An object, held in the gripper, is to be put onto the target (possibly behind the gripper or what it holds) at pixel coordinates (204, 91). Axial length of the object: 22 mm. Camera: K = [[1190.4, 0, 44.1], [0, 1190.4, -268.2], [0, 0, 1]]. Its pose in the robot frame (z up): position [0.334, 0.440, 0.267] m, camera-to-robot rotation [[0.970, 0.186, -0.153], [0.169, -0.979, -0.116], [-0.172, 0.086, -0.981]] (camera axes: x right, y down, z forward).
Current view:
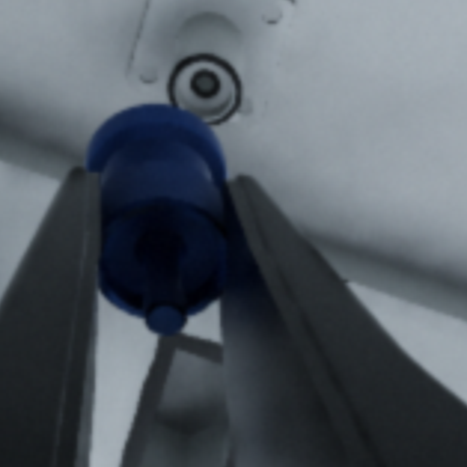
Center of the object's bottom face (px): [154, 162]
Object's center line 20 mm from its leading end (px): [164, 304]
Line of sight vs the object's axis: 35°
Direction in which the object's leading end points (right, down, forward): [0.05, -0.26, 0.97]
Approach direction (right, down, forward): [0.17, -0.09, 0.98]
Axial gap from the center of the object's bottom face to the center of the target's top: 14.4 mm
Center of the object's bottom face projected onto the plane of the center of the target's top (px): [165, 106]
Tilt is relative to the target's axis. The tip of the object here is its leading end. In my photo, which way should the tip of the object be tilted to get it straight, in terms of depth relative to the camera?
Away from the camera
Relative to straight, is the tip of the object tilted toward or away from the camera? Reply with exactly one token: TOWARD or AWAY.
TOWARD
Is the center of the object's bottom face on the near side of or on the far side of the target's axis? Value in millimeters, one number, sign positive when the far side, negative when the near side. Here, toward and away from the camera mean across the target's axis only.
2.6
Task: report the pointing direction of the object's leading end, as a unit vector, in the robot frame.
[-0.15, 0.15, -0.98]
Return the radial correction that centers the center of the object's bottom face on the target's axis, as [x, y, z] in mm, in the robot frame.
[4.0, 2.8, 0.0]
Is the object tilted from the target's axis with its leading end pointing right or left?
Left
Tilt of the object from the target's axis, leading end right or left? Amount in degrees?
Left, 8°
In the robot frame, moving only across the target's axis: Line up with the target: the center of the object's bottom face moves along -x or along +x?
+x
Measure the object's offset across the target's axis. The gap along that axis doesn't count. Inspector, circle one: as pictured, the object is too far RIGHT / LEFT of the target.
Left
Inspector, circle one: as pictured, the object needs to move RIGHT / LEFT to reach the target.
Right
